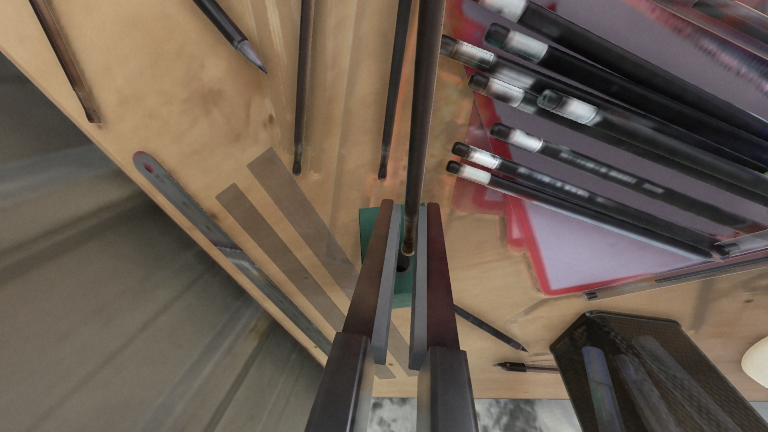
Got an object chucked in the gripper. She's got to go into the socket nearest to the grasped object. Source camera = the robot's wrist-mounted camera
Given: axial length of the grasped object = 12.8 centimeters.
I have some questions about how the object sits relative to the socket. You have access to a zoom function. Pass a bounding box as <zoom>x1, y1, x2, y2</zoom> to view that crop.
<zoom>360, 190, 460, 290</zoom>
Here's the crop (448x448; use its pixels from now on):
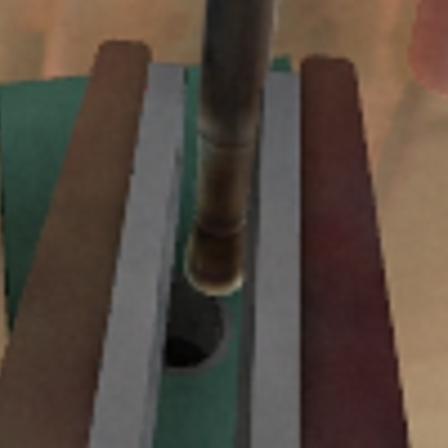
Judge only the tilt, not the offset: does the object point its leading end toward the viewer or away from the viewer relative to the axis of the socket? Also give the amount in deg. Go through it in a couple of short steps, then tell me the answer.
If it were straight, the object would be seen about 24° from end-on
It's seen about 41° from end-on
Its tail end leans 41 - 24 = 17° away from the viewer, so its leading end points toward the viewer
Answer: 17° toward
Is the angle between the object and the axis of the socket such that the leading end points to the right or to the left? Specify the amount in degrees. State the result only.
3° right
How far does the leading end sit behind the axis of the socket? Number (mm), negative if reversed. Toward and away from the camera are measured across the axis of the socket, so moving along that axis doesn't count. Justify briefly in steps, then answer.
Leading end at [215, 271], socket at [180, 324]
Gap along the axis ≈ 9.7 mm
Pushed straight in, it lands at [208, 308]
Its miss has a component of 21.0 px away from the viewer
Scale that way ≈ 8.95 px/mm
Offset = 21.0 / 8.95 = 2.3 mm
Answer: 2.3
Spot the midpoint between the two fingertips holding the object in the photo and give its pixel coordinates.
[219, 135]
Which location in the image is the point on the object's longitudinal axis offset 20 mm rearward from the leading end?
[230, 117]
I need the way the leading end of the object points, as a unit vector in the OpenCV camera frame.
[0.01, 0.76, 0.65]
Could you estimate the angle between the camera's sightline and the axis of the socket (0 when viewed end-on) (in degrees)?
20
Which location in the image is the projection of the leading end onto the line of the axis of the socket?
[184, 289]
